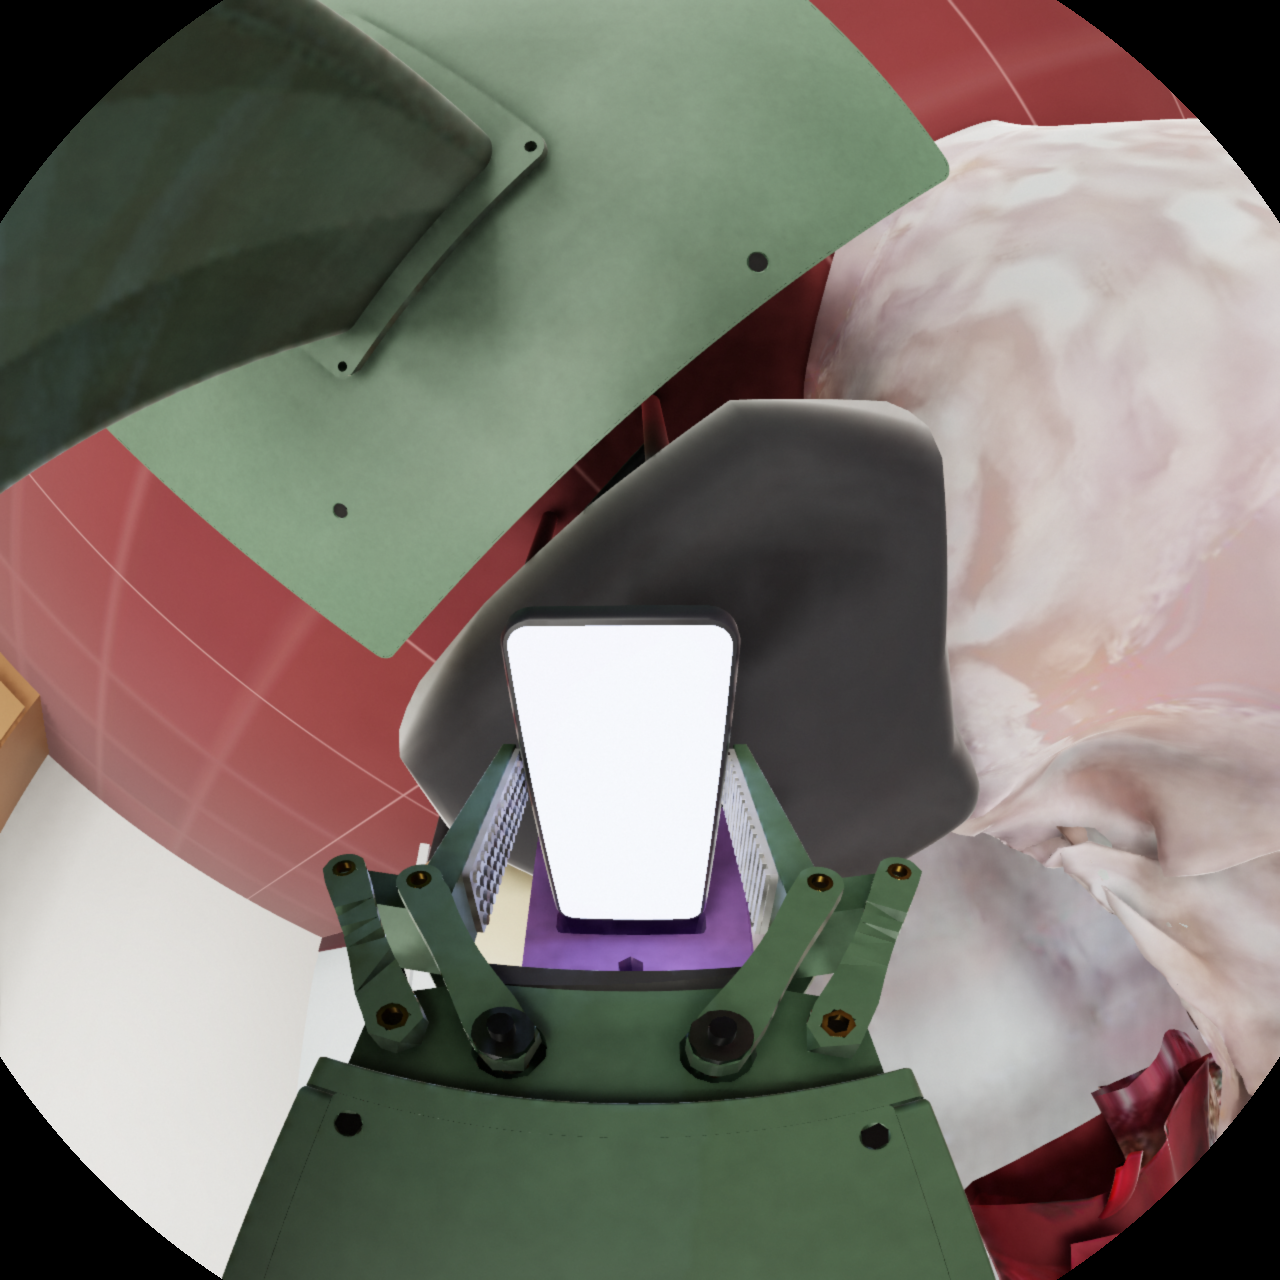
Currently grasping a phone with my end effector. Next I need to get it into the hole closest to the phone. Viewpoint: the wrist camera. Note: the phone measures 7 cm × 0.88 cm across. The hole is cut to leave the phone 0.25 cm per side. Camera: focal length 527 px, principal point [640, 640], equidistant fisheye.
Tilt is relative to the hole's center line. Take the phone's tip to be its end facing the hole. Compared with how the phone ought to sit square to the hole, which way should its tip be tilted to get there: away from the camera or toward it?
Away from the camera
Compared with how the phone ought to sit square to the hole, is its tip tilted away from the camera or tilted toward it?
Toward it
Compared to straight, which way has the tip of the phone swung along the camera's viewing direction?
Toward the camera
